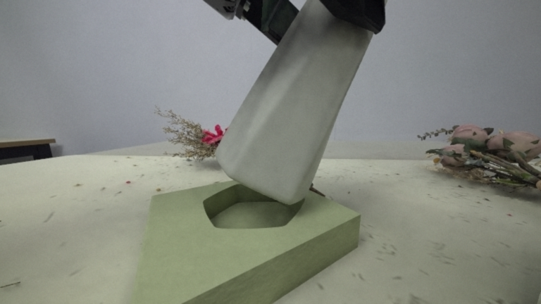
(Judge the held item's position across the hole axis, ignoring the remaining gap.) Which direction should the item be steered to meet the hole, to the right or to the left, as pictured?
It should be steered to the left.

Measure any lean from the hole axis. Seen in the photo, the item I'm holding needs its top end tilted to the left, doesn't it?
Yes

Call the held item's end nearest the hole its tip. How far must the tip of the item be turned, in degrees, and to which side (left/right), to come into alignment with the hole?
27 degrees, right
